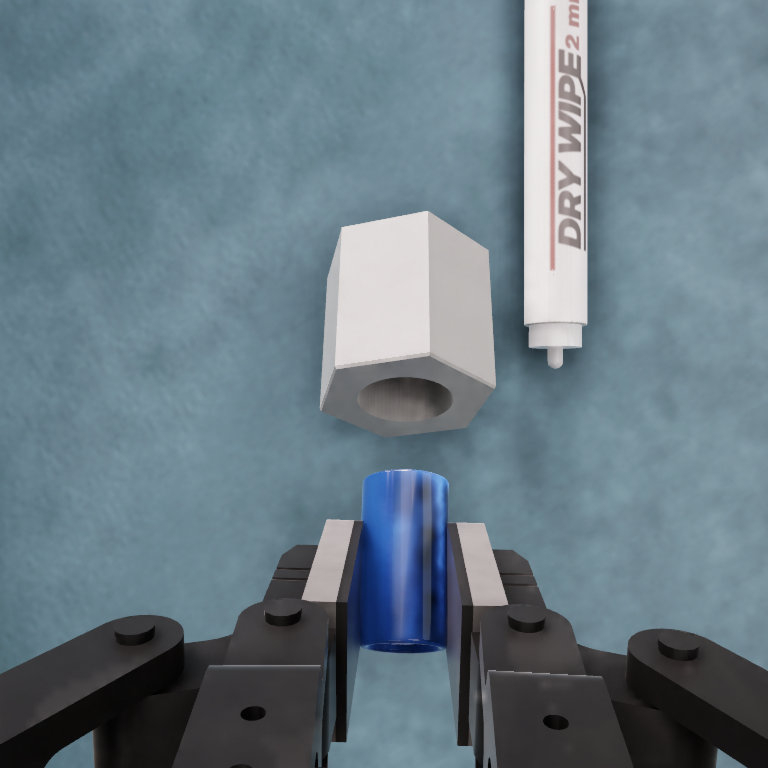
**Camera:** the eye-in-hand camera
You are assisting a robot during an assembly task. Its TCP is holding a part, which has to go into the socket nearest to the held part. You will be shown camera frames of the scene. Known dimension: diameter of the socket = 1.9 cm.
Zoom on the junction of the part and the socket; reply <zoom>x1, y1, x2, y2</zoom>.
<zoom>220, 250, 610, 640</zoom>
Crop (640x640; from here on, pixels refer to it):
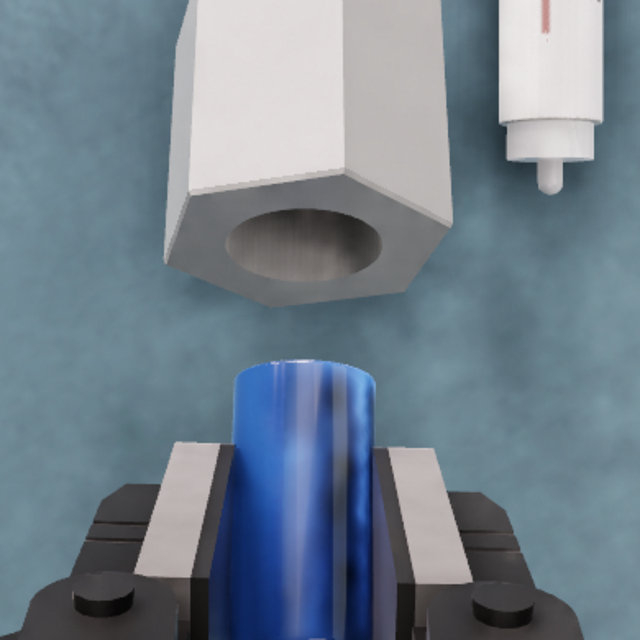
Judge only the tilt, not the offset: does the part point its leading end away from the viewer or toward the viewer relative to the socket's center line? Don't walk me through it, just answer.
toward
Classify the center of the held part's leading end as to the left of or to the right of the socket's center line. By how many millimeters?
0 mm
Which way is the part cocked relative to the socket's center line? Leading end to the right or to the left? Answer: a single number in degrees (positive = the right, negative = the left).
1
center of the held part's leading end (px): [304, 381]
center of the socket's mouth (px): [304, 246]
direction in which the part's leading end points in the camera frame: [0.02, -0.91, 0.41]
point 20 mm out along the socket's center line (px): [303, 402]
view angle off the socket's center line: 62°
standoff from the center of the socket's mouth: 17 mm
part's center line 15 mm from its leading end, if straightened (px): [304, 508]
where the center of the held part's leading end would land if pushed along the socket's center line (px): [305, 249]
